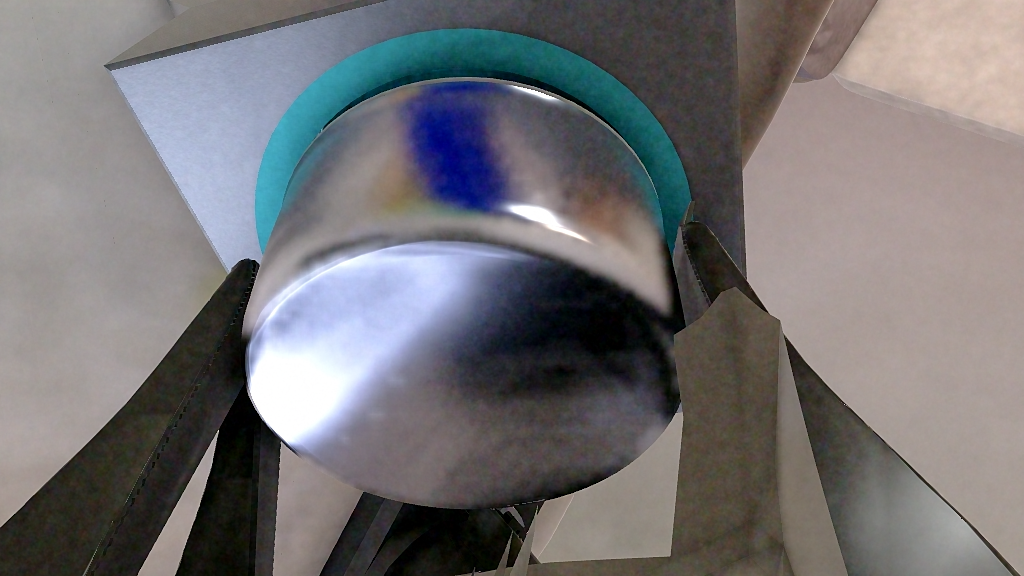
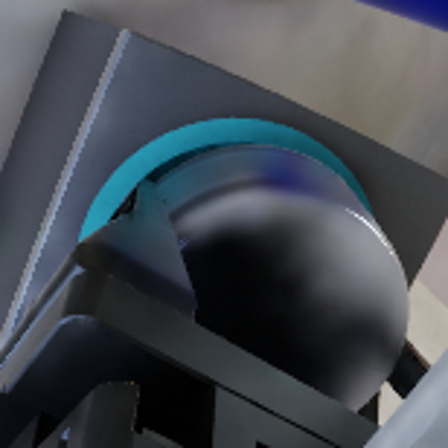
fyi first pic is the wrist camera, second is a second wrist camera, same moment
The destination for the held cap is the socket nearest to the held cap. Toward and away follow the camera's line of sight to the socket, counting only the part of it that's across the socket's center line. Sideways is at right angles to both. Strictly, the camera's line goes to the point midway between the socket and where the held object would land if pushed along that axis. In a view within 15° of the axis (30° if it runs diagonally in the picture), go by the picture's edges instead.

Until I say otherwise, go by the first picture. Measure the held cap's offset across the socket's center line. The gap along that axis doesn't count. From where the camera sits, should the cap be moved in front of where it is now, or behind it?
behind
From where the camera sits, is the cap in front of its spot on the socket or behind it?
in front
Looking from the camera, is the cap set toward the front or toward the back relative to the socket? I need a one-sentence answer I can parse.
It is set toward the front.
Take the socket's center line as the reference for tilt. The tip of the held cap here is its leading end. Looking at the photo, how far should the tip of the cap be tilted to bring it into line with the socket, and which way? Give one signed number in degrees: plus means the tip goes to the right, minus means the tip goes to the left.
2.5°
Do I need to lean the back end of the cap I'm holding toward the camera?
Yes.
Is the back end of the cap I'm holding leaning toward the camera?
No.
